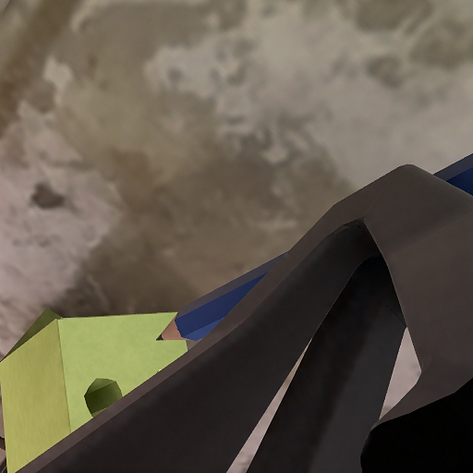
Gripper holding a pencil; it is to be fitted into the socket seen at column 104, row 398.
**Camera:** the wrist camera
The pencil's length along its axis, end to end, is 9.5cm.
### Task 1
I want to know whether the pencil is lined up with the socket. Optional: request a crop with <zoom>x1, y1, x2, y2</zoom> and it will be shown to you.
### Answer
<zoom>10, 203, 280, 473</zoom>
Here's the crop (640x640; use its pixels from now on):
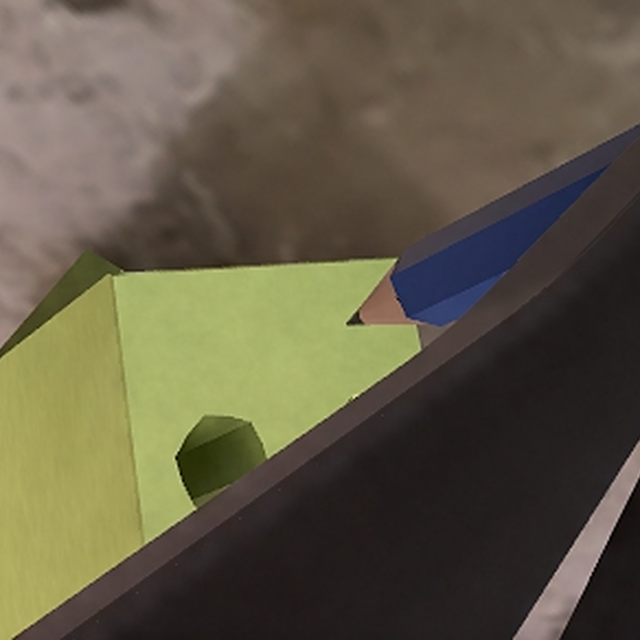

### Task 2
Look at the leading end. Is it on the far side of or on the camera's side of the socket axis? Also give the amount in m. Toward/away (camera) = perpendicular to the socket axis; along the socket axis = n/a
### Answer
0.0004 m to the camera's side

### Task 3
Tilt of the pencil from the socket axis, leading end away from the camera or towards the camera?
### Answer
Towards

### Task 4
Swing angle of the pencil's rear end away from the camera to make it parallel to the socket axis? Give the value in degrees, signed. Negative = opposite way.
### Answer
-6

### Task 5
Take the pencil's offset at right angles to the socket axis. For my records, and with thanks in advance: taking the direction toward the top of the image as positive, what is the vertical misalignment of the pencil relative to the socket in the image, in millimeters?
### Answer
+7.1 mm

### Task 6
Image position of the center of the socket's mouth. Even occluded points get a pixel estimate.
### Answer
(223, 463)

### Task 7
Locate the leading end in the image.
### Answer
(348, 323)

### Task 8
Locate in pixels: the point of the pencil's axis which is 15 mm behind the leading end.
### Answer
(453, 272)

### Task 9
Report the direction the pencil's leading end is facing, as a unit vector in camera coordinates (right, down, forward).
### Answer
[-0.68, 0.41, 0.60]

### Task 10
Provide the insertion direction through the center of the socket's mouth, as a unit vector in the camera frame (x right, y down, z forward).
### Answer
[-0.62, 0.40, 0.67]

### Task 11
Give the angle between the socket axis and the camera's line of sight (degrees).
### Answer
27

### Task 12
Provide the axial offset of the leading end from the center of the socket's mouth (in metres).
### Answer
0.0326

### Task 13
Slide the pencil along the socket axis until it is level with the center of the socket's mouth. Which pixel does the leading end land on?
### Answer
(195, 403)

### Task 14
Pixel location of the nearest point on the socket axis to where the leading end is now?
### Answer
(383, 394)
